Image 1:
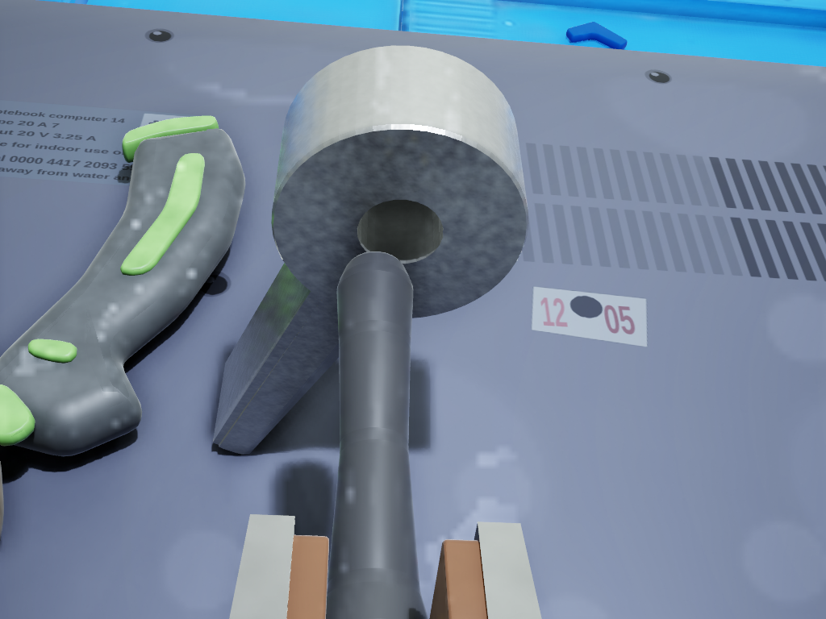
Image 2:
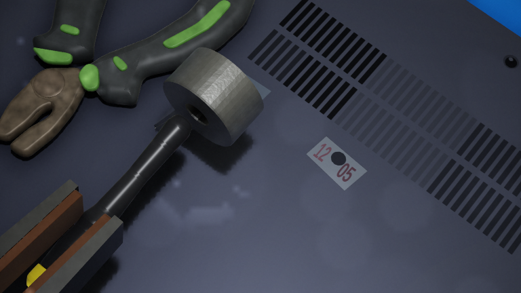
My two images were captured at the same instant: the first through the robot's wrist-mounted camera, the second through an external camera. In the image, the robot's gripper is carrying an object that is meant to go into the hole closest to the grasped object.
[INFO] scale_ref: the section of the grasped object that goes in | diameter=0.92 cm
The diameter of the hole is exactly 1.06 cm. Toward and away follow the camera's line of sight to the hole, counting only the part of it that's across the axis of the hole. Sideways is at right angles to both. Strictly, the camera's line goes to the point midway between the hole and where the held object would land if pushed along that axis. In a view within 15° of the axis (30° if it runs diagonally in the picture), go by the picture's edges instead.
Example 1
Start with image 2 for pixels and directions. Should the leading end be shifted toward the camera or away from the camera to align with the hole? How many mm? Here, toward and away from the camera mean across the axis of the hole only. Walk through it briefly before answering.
Image 2: leading end at [186, 118], hole at [197, 114]
Image 1: leading end at [375, 263], hole at [400, 232]
Let g be the gap along the axis, d the offset away from image 2's camera, and s the offset to the right in image 2
s ≈ -1.7 mm
In image 2 it looks 3.6 mm out along the axis: 0.95 g + 0.3 d = 3.6
In image 1 it looks 3.8 mm out along the axis: 0.67 g + 0.68 d + 0.29 s = 3.8
Solving: g = 2.6 mm, d = 3.7 mm
Final answer: Toward, 3.7 mm
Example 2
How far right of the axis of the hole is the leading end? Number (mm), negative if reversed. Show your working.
Leading end at [186, 118], hole at [197, 114]
Gap along the axis ≈ 2.5 mm
Pushed straight in, it lands at [191, 113]
Its miss has a component of 5.0 px left
Scale that way ≈ 2.88 px/mm
Offset = 5.0 / 2.88 = 1.7 mm
Final answer: -1.7
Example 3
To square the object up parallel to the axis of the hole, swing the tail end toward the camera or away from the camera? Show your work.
Leading end at [186, 118]
30 mm back along its center line: [130, 184]
If it were straight, that would be at [128, 180]
The difference has a component of 1.5 px away from the camera
At about 0.58 px/mm, that's 1.5 / 0.58 = 2.6 mm
Its tail end leans asin(2.6 / 30) = 5° that way, so its leading end points toward the camera
Final answer: Toward
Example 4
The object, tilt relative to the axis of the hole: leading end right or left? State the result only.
Left
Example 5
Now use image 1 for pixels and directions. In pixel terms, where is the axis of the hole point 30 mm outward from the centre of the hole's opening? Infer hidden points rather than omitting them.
[400, 427]
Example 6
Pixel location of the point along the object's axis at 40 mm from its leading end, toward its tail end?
[372, 568]
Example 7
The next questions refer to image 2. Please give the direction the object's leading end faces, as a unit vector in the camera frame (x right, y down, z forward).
[0.62, -0.75, 0.23]
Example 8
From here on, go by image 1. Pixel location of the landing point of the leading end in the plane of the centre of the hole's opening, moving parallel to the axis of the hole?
[375, 249]
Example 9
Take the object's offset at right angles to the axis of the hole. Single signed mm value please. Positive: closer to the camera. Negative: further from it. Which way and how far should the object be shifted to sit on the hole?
2.9
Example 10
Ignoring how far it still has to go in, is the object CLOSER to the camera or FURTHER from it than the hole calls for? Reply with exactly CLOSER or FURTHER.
FURTHER
